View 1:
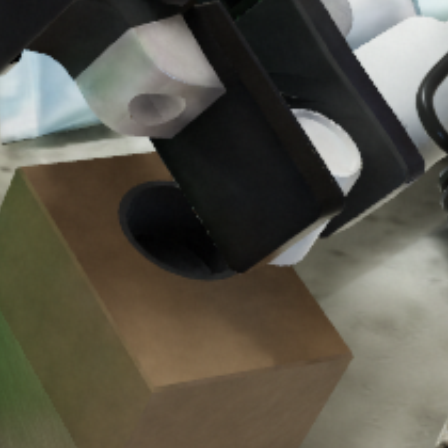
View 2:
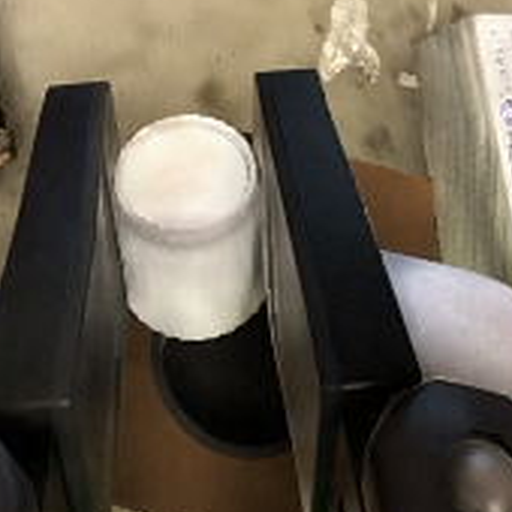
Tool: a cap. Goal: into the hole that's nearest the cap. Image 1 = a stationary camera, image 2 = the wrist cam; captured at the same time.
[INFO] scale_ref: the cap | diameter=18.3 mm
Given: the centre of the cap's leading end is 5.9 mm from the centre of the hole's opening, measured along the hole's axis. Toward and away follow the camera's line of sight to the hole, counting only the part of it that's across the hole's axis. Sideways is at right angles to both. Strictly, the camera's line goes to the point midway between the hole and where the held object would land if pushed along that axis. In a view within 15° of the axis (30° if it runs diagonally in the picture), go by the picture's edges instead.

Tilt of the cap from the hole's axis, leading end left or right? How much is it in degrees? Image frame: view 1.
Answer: 8° left
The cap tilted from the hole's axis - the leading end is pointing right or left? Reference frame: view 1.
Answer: Left
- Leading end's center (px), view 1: (256, 224)
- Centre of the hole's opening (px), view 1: (184, 229)
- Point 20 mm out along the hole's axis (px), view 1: (228, 140)
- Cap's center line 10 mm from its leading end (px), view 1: (288, 182)
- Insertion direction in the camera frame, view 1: [-0.27, 0.75, 0.61]
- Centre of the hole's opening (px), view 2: (245, 348)
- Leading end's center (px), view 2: (195, 264)
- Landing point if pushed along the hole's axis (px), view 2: (191, 282)
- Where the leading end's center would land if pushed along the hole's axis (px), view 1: (243, 249)
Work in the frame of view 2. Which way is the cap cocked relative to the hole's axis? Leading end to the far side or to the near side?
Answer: Near side
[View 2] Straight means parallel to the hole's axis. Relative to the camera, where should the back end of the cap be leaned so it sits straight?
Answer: Toward the camera
